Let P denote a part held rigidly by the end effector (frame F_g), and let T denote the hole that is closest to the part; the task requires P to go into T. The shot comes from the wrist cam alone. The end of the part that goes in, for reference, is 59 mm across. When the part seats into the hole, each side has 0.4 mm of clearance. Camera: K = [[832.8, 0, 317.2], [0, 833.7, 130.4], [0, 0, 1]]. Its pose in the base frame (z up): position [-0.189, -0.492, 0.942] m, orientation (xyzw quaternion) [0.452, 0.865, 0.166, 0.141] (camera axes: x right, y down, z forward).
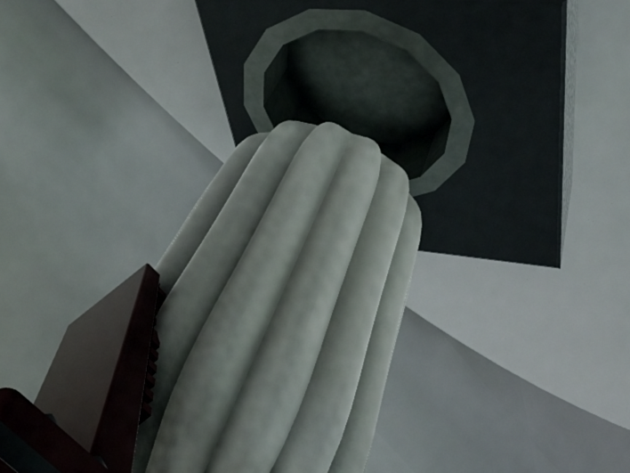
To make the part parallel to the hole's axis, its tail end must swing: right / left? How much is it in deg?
1° left
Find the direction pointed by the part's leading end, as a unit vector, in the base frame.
[-0.25, 0.06, -0.97]
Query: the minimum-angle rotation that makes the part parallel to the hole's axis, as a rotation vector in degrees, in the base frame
[0, 5, 0]
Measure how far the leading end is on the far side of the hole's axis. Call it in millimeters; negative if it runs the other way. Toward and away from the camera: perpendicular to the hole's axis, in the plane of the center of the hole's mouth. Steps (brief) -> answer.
Leading end at (328, 187), hole at (353, 112)
Gap along the axis ≈ 28.4 mm
Pushed straight in, it lands at (356, 126)
Its miss has a component of 11.2 px away from the camera
Scale that way ≈ 2.47 px/mm
Offset = 11.2 / 2.47 = 4.5 mm
Final answer: 4.5
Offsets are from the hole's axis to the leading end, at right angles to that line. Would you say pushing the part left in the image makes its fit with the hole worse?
No
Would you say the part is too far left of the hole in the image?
No
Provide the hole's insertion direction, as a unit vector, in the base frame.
[-0.33, 0.05, -0.94]
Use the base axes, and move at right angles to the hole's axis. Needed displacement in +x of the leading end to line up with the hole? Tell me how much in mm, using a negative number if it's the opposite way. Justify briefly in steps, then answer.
Move right ≈ -2.5 mm, along [-0.21, 0.97, 0.12]
Move away from the camera ≈ -4.5 mm, along [0.92, 0.23, -0.32]
x: -2.5 × -0.21 + -4.5 × 0.92 = -3.6 mm
Final answer: -3.6
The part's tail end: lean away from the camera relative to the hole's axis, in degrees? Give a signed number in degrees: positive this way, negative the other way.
-5
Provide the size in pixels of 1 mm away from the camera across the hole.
2.5
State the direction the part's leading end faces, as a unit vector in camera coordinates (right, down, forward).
[0.28, -0.56, 0.78]
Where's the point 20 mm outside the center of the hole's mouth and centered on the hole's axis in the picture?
(334, 154)
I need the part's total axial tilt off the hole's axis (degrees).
5
